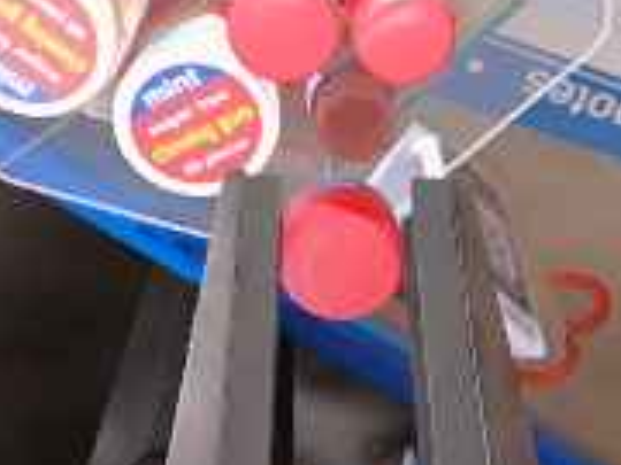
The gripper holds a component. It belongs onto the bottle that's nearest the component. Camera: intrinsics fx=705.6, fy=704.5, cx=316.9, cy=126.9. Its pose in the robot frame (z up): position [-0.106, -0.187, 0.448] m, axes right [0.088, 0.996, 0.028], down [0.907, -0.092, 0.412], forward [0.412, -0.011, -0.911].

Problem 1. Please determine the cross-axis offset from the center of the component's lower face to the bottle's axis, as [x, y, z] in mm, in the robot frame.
[-8.6, 8.1, 0.0]

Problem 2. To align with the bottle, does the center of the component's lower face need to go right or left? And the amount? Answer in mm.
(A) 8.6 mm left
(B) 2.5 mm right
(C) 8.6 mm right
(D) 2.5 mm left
C

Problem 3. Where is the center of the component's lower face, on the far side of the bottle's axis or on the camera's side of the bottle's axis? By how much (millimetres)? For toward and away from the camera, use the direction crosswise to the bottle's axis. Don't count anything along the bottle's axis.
Far side, 8.2 mm

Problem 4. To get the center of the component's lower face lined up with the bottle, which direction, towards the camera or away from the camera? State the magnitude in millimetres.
Towards, 8.2 mm

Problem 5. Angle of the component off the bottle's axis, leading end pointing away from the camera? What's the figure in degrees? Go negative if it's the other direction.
+10

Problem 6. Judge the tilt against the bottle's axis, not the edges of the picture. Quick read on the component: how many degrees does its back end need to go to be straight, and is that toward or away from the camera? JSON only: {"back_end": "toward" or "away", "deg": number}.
{"back_end": "away", "deg": 10}

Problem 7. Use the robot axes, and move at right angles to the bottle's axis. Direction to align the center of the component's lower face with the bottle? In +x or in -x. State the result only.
-x

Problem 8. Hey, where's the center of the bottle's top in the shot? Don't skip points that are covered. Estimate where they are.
(356, 128)

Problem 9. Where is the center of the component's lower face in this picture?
(339, 232)

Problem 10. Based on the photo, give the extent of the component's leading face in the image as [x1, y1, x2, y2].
[281, 176, 397, 285]

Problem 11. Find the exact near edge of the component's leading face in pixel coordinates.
(330, 176)

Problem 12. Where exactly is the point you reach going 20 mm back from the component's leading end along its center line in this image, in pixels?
(342, 267)

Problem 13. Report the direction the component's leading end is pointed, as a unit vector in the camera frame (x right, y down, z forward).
[-0.01, -0.24, 0.97]

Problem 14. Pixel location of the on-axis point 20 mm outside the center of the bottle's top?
(362, 159)

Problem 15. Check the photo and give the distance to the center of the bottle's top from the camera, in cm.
20.8 cm

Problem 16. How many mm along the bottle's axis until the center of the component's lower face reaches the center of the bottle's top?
41.2 mm

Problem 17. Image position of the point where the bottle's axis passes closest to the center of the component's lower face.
(370, 199)

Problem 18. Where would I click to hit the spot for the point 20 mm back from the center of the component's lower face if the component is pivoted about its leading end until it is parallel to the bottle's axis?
(344, 281)

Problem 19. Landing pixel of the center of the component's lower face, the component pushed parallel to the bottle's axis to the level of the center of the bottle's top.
(331, 157)
